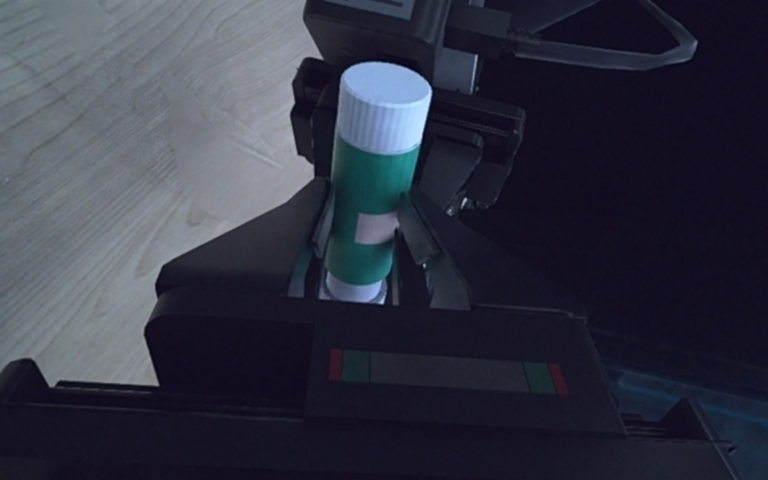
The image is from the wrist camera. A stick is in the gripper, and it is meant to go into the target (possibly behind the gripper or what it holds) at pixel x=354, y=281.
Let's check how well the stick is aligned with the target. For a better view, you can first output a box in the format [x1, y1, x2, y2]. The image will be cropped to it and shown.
[210, 130, 440, 360]
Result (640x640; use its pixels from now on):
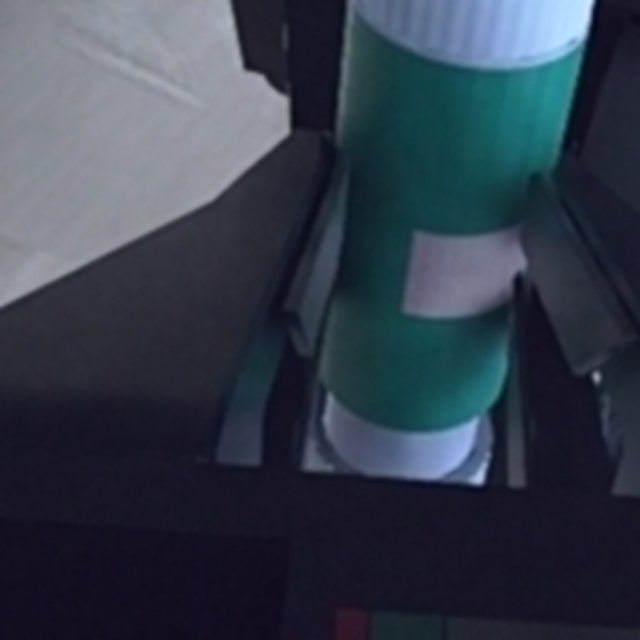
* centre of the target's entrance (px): (402, 422)
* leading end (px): (400, 423)
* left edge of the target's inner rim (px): (324, 409)
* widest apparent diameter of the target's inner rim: 157 px
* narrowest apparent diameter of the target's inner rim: 119 px
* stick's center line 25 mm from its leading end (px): (422, 290)
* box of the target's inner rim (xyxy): [323, 365, 480, 485]
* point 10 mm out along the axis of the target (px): (411, 373)
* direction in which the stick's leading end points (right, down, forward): [-0.15, 0.71, 0.69]
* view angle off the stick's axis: 40°
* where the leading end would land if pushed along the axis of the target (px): (399, 432)
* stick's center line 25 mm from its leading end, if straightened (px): (423, 290)
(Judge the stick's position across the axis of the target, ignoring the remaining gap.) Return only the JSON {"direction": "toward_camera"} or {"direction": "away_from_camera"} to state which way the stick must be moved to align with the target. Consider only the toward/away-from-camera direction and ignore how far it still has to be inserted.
{"direction": "away_from_camera"}
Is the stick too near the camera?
Yes
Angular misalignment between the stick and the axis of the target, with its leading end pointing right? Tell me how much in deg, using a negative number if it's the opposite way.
0
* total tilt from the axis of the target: 0°
